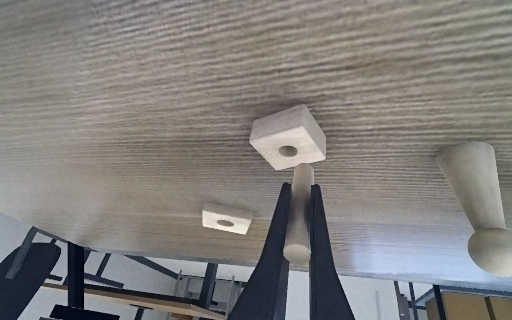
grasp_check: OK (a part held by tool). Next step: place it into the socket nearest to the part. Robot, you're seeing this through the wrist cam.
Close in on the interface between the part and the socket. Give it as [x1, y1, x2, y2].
[230, 140, 380, 290]
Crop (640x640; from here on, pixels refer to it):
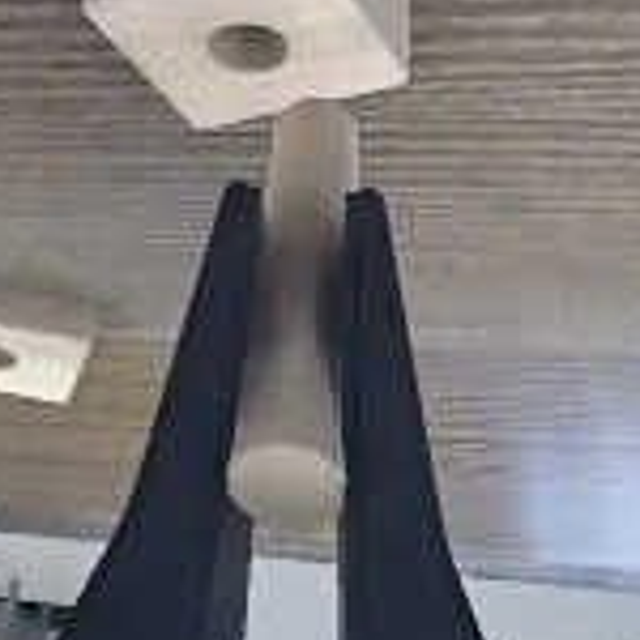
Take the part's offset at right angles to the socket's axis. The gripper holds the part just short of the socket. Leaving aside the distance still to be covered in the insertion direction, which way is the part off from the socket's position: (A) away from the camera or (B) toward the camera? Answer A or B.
B
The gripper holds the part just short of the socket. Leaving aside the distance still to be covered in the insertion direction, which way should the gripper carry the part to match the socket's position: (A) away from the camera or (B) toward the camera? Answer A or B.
A
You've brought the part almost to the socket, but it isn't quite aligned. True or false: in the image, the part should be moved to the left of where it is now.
True
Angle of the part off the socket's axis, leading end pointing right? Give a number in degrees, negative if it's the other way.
1
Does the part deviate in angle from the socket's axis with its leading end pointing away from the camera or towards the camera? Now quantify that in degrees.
25° away
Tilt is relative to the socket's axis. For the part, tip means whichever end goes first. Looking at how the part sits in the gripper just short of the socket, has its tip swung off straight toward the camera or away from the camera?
Its tip has swung 25° away from the camera.
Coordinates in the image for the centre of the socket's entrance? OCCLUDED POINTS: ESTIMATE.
[246, 51]
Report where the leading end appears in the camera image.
[316, 129]
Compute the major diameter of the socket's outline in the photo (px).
82
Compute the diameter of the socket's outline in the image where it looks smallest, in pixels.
47
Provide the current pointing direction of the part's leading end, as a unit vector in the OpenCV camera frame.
[0.19, -0.51, 0.84]
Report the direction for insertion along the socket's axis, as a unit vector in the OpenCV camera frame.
[0.15, -0.82, 0.55]
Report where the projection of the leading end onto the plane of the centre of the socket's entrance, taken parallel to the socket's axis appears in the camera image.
[321, 30]
